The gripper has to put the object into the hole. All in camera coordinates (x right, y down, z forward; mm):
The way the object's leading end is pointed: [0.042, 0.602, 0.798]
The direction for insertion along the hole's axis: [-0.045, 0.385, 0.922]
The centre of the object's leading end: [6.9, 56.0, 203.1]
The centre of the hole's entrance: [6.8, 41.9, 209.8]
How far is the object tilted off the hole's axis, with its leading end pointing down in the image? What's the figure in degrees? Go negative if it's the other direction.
14.4

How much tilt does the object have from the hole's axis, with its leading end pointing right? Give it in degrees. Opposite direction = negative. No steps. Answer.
4.9

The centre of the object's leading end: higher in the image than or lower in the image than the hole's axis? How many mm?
Lower, 15.6 mm
